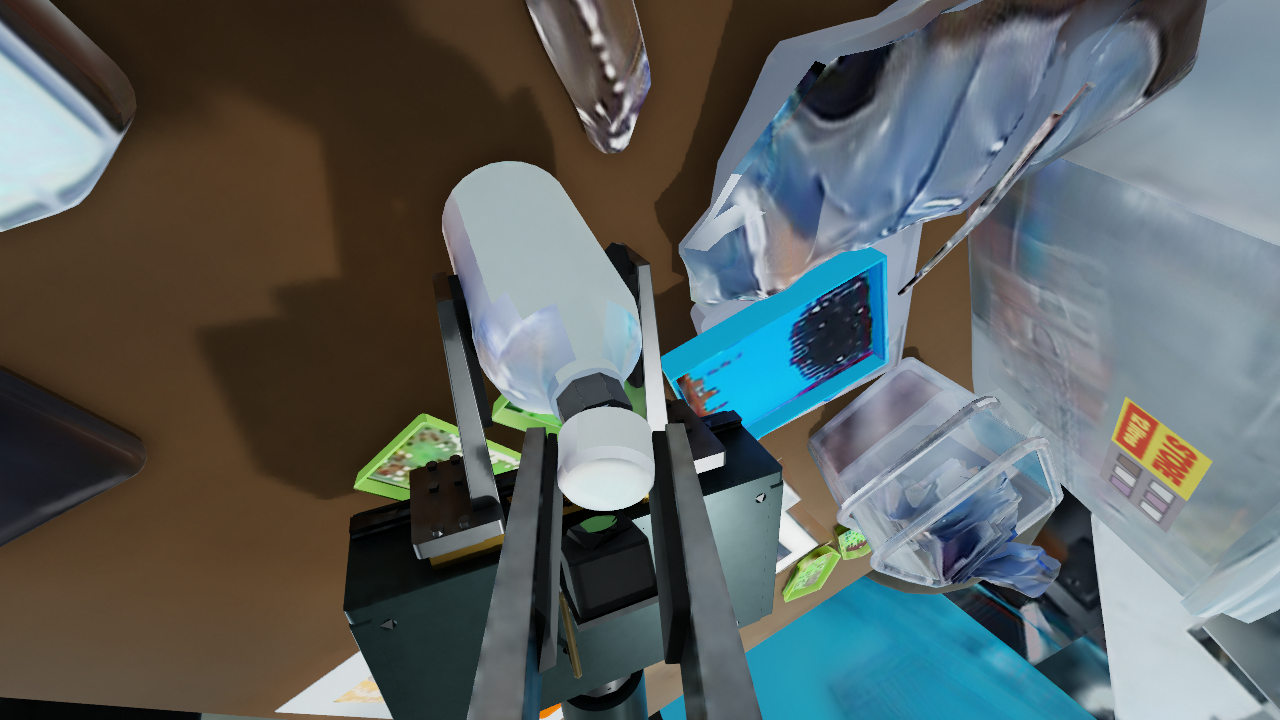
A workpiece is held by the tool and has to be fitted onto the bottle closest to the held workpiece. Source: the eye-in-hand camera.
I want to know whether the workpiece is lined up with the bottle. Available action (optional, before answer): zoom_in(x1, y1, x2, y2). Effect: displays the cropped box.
zoom_in(520, 380, 650, 510)
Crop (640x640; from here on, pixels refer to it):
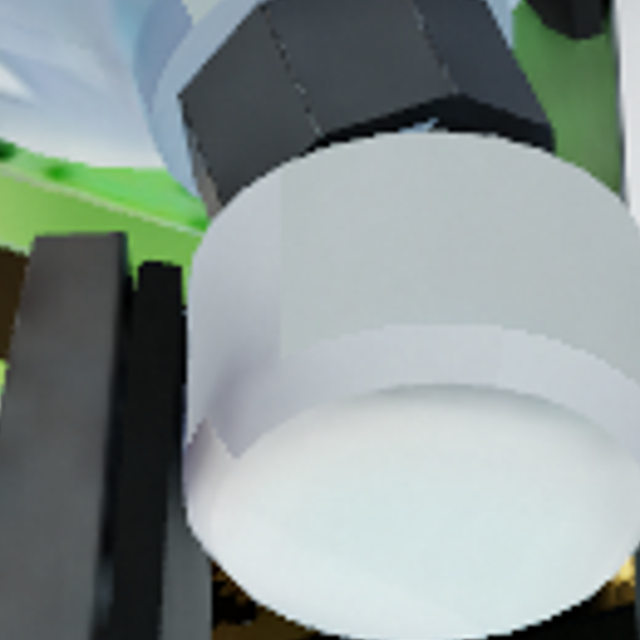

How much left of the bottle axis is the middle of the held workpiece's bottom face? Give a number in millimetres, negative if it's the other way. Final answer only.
0

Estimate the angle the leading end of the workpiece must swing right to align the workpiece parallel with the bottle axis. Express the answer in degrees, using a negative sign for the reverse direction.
-17

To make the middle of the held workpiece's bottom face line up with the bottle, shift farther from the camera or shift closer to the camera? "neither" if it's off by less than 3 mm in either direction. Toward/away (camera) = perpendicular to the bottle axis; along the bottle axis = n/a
neither

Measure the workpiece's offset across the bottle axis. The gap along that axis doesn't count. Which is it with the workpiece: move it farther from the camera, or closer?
Move it closer to the camera, 1 mm.

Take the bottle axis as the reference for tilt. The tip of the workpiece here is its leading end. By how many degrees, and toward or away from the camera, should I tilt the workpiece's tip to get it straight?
6 degrees, toward the camera.

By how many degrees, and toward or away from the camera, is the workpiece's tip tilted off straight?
6 degrees, away from the camera.

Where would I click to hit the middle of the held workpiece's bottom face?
(422, 292)

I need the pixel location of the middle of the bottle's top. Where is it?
(400, 223)

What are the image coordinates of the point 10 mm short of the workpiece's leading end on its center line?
(428, 465)

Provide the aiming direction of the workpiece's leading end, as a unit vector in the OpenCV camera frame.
[-0.08, -0.67, 0.74]

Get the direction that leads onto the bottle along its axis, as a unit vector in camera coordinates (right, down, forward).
[-0.37, -0.64, 0.67]

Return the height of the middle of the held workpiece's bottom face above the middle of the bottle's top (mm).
3 mm

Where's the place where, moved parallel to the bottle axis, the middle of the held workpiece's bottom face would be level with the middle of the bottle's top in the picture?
(398, 240)

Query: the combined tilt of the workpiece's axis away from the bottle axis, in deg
17 degrees
